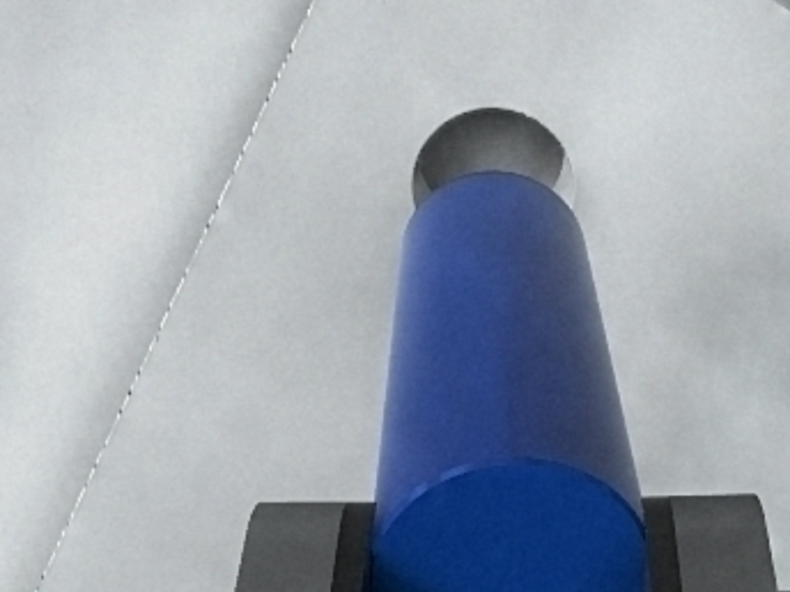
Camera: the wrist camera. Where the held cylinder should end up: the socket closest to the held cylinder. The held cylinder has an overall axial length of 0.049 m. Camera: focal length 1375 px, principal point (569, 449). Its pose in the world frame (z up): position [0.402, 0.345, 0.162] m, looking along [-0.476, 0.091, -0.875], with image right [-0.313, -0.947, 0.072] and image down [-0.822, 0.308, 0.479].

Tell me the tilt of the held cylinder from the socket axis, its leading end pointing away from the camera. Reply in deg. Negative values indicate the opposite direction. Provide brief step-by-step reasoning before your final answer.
If it were straight, the held cylinder would be seen about 21° from end-on
It's seen about 21° from end-on
Its back end leans 21 - 21 = 0°
Answer: 0

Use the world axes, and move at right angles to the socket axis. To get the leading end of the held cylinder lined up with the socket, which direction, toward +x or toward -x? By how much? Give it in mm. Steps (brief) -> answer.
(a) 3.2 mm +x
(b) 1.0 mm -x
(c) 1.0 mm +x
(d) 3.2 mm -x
Move to the right ≈ 0.4 mm, along [-0.28, -0.96, 0.00]
Move further from the camera ≈ 3.2 mm, along [-0.96, 0.28, 0.00]
x: 0.4 × -0.28 + 3.2 × -0.96 = -3.2 mm
Answer: d

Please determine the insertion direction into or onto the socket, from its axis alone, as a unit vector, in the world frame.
[0.00, 0.00, -1.00]

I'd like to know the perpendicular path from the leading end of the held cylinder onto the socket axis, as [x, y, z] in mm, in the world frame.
[-3.2, 0.5, 0.0]

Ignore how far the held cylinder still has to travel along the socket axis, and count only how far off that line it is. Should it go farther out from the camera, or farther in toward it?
Farther out from the camera, 3.2 mm.

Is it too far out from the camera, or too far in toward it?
Too far in toward the camera, 3.2 mm.
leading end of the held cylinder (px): (493, 259)
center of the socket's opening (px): (493, 188)
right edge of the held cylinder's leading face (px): (586, 253)
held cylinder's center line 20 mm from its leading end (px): (499, 359)
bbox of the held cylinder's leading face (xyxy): [400, 169, 586, 342]
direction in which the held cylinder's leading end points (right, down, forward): [-0.07, -0.49, 0.87]
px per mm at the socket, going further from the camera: 9.1
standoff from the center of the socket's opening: 29.5 mm
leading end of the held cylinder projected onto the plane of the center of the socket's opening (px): (487, 158)
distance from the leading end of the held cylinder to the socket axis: 3.3 mm
